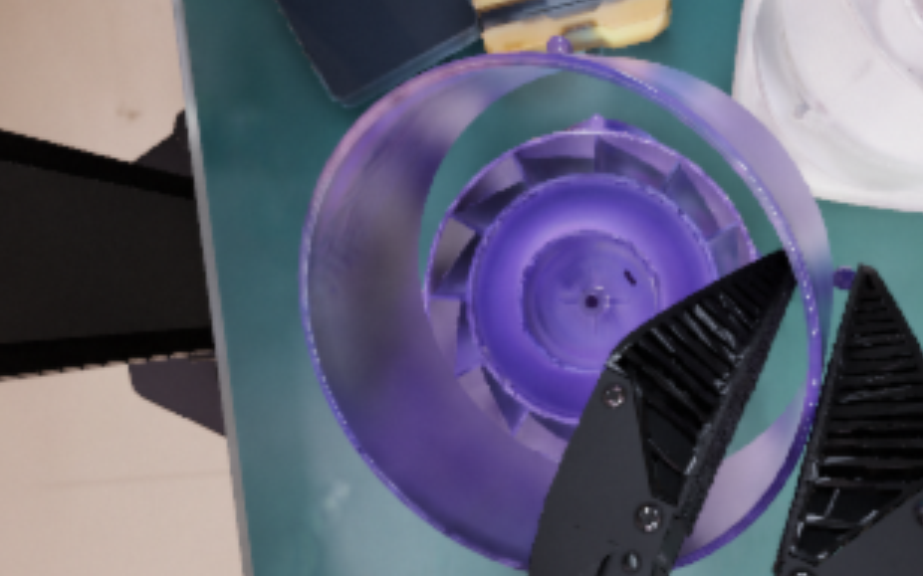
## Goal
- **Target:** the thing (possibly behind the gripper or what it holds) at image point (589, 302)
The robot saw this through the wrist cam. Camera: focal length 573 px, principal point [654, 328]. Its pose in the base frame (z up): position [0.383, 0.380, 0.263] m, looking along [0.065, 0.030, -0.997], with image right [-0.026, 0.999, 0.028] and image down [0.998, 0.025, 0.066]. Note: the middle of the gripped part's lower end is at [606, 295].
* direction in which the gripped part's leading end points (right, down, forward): [0.23, -0.31, 0.92]
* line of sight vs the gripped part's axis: 24°
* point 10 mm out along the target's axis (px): [587, 302]
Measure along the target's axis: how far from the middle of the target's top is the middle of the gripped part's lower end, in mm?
Unclear from nearly end-on: roughly 22 to 43 mm. A side view would help.
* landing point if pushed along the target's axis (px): [610, 295]
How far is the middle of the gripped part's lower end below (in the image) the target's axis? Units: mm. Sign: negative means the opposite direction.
-2.4
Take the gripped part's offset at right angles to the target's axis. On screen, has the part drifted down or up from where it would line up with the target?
Up
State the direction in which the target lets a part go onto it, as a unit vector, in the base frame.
[0.00, 0.00, -1.00]
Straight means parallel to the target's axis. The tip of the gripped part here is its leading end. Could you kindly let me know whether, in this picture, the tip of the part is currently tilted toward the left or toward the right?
The tip is tilted toward the right.
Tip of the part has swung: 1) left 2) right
2
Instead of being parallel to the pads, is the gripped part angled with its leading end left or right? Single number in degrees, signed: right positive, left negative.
-9
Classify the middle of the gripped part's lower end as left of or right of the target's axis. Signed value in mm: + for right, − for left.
7.2
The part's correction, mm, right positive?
-7.2 mm
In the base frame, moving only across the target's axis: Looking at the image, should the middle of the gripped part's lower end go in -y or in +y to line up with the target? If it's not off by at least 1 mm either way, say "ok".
-y
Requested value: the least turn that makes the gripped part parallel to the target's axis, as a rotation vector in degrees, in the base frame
[-15, -15, 0]
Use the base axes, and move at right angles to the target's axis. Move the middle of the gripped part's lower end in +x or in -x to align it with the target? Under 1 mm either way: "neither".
+x
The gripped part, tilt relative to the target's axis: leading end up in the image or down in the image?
up
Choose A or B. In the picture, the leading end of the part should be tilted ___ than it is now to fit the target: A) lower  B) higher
A
